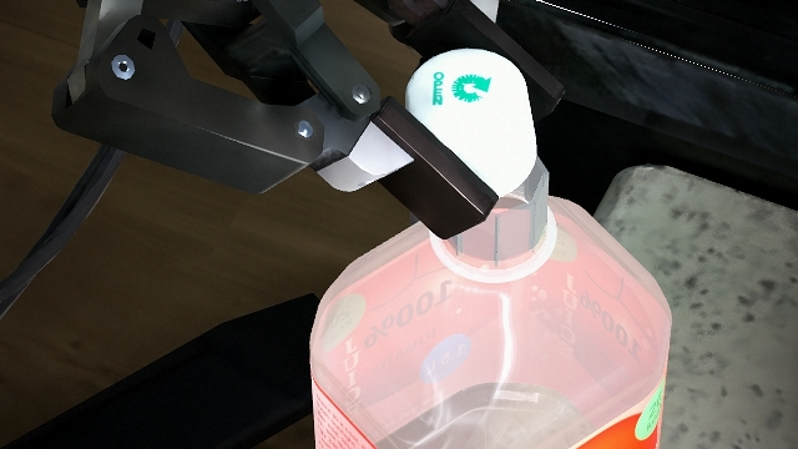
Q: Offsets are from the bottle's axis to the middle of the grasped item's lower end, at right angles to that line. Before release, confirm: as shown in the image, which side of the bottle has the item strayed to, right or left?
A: Left

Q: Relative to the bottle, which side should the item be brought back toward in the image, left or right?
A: Right

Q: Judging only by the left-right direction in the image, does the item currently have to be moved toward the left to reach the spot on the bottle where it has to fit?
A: No

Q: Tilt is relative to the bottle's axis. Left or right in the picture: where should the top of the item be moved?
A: Right

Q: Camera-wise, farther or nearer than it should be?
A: Farther

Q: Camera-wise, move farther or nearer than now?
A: Nearer
